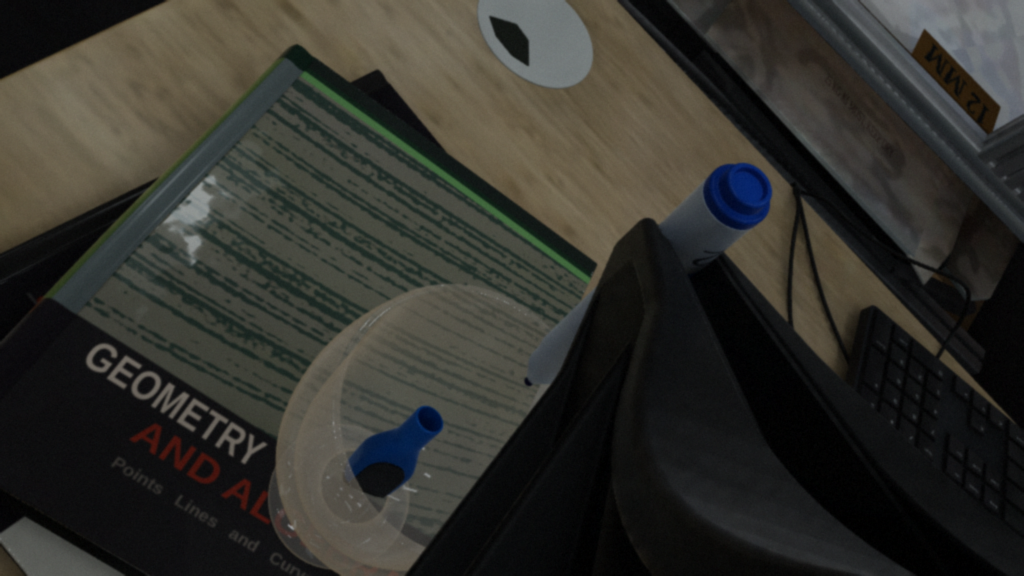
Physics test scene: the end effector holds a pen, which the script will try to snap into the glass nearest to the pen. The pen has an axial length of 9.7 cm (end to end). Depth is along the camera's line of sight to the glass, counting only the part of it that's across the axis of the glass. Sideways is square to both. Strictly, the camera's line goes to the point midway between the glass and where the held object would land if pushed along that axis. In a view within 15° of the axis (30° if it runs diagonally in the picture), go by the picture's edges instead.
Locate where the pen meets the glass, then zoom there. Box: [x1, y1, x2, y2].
[220, 26, 770, 576]
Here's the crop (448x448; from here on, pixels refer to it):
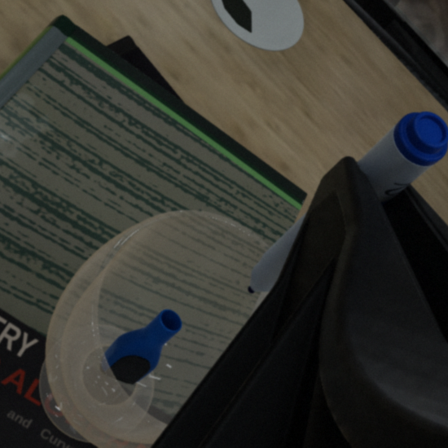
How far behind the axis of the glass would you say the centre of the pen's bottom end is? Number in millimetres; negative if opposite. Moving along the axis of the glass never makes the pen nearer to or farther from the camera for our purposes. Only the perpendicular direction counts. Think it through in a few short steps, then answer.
Leading end at (250, 290), glass at (206, 318)
Gap along the axis ≈ 30.4 mm
Pushed straight in, it lands at (209, 315)
Its miss has a component of 3.7 px away from the viewer
Scale that way ≈ 2.62 px/mm
Offset = 3.7 / 2.62 = 1.4 mm
=> 1.4
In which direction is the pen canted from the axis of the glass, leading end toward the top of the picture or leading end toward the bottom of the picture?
Down
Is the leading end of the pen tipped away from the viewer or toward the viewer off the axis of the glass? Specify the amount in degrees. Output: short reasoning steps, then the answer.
Leading end at (250, 290)
50 mm back along its center line: (320, 228)
If it were straight, that would be at (347, 232)
The difference has a component of 19.1 px toward the viewer
At about 3.16 px/mm, that's 19.1 / 3.16 = 6.0 mm
Its tail end leans asin(6.0 / 50) = 7° that way, so its leading end points away from the viewer
=> Away, 7°
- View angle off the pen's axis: 26°
